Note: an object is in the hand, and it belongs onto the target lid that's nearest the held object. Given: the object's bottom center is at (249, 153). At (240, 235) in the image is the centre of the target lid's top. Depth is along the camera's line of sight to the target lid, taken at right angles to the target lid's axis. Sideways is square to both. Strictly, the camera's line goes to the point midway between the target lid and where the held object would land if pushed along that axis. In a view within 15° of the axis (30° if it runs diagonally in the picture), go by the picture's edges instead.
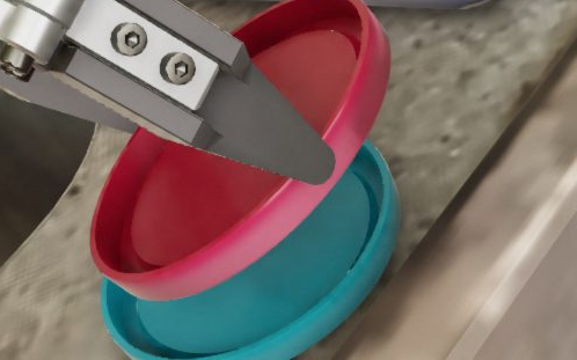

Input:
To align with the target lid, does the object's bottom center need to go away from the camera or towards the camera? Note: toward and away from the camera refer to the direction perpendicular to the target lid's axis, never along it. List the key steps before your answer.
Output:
Bottom at (249, 153), target lid at (240, 235)
Gap along the axis ≈ 36.0 mm
Pushed straight on, it lands at (318, 260)
Its miss has a component of 63.9 px towards the camera
Scale that way ≈ 2.51 px/mm
Offset = 63.9 / 2.51 = 25.5 mm
Answer: away
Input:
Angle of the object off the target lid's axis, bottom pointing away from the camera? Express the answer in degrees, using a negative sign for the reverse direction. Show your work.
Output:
If it were straight, the object would be seen about 56° from end-on
It's seen about 65° from end-on
Its back end leans 65 - 56 = 9° away from the camera, so its bottom points towards the camera
Answer: -9
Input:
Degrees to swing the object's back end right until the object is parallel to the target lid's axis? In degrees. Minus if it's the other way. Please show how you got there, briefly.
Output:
Bottom at (249, 153)
10 mm back along its center line: (219, 124)
If it were straight, that would be at (228, 120)
The difference has a component of 10.2 px left
At about 4.62 px/mm, that's 10.2 / 4.62 = 2.2 mm
Its back end leans asin(2.2 / 10) = 13° that way, so its bottom points right
Answer: 13
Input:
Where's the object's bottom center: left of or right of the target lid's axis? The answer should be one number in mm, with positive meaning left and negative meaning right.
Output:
-12.4
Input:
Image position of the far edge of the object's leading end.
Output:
(212, 93)
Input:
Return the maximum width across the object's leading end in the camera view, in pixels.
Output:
367 px
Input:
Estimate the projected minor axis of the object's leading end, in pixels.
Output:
154 px
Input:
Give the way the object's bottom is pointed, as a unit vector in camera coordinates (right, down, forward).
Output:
[0.65, 0.61, 0.44]
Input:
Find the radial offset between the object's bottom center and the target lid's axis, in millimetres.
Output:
28.3 mm
